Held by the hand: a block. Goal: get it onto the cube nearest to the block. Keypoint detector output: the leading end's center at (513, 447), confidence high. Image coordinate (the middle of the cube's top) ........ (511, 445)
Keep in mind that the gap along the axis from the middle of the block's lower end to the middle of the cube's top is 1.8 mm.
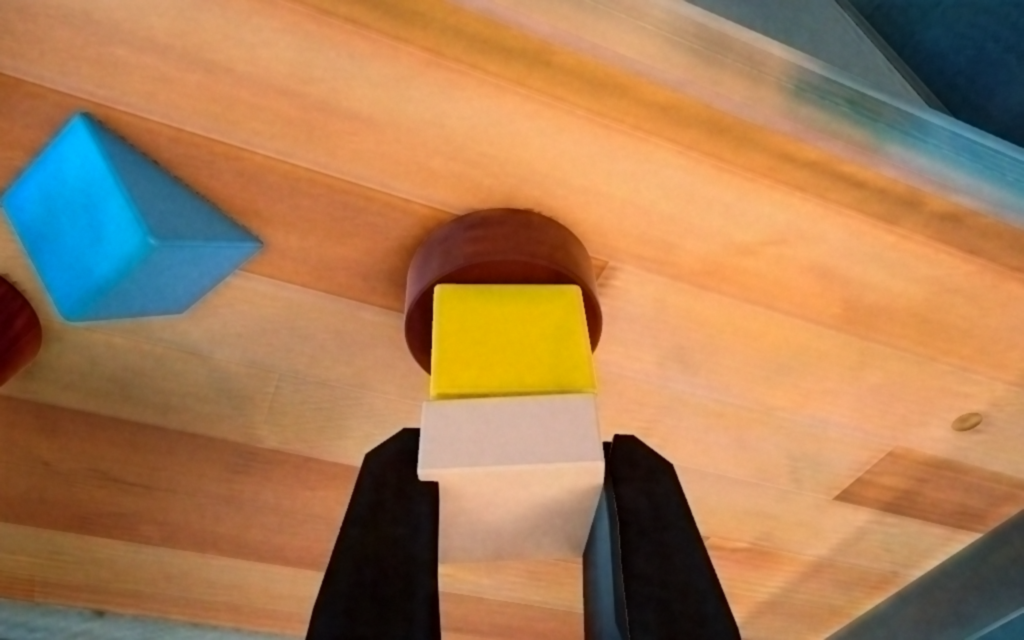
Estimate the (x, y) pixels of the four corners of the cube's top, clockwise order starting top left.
(429, 393), (600, 392), (581, 490), (432, 492)
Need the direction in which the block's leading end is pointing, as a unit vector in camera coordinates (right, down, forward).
[-0.02, -0.70, 0.71]
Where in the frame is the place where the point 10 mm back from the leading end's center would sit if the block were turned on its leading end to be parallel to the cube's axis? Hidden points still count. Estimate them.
(516, 495)
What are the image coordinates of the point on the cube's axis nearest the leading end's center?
(511, 453)
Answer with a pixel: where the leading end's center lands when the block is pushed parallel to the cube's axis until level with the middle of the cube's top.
(512, 439)
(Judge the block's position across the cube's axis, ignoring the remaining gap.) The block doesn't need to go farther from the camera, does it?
Yes, it does.
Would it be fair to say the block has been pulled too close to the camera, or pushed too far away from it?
pulled
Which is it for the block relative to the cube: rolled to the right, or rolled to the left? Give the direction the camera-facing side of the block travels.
Left
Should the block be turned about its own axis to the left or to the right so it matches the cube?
Right
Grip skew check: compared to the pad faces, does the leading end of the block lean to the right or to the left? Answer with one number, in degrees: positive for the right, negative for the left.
0
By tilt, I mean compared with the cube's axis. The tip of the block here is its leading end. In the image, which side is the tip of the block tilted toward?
Right
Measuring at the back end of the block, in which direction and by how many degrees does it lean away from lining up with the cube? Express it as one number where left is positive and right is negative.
+2°
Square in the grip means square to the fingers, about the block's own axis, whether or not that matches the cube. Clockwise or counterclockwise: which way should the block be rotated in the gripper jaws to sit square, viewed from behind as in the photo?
Clockwise
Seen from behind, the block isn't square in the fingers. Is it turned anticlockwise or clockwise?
anticlockwise
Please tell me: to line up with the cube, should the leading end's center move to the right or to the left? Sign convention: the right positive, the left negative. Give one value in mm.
-0.3
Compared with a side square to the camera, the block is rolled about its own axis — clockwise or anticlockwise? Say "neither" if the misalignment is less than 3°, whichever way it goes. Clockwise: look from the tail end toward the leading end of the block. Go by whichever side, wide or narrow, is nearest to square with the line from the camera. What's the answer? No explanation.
neither
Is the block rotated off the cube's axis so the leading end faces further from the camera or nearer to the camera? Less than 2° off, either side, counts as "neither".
neither
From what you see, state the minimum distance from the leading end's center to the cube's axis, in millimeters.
1.9
